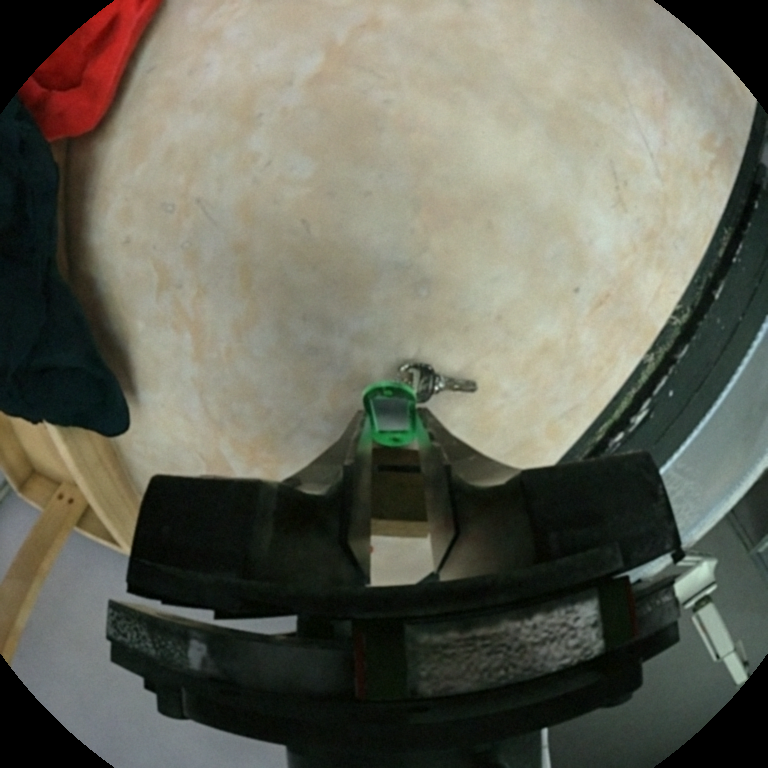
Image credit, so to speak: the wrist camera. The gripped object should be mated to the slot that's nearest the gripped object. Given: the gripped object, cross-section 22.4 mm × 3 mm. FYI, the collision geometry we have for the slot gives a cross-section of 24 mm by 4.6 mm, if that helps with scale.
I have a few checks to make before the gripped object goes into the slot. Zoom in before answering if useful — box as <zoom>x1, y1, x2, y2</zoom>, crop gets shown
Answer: <zoom>320, 330, 480, 490</zoom>
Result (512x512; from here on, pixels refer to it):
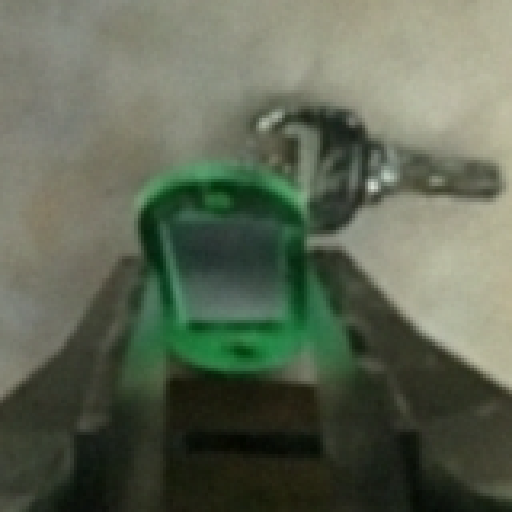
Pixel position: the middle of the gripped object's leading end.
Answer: (241, 364)
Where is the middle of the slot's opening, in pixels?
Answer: (252, 443)
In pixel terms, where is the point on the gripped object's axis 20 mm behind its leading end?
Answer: (232, 298)
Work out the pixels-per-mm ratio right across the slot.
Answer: 6.1
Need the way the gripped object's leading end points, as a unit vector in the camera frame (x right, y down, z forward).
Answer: [0.10, 0.63, 0.77]
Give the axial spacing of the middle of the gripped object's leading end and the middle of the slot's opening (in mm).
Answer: 11.7
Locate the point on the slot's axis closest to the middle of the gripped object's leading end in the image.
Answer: (250, 412)
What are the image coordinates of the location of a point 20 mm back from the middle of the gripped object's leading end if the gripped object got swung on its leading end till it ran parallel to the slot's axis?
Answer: (236, 296)
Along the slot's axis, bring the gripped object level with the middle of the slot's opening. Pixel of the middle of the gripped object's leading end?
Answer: (244, 397)
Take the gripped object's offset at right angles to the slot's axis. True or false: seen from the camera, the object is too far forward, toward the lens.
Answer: False
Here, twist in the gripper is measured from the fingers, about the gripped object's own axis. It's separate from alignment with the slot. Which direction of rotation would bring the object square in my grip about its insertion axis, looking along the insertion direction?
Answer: Counterclockwise
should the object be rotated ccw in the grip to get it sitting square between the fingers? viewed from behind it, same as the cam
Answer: yes
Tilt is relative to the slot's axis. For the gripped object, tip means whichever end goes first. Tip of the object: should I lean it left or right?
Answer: Left.
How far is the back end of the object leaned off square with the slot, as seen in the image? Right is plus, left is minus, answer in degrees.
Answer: -1.6°
